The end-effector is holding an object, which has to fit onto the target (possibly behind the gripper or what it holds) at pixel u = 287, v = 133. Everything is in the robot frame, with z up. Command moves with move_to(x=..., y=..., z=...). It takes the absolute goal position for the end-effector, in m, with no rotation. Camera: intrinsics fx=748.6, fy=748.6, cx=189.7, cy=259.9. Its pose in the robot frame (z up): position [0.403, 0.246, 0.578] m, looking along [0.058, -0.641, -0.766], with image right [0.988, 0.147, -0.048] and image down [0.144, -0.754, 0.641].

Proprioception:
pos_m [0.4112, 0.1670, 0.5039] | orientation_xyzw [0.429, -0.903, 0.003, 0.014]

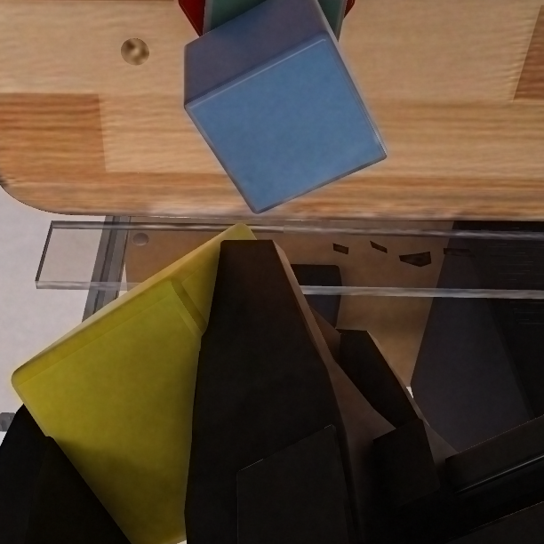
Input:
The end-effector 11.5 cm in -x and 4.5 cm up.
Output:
move_to(x=0.2962, y=0.1670, z=0.5489)
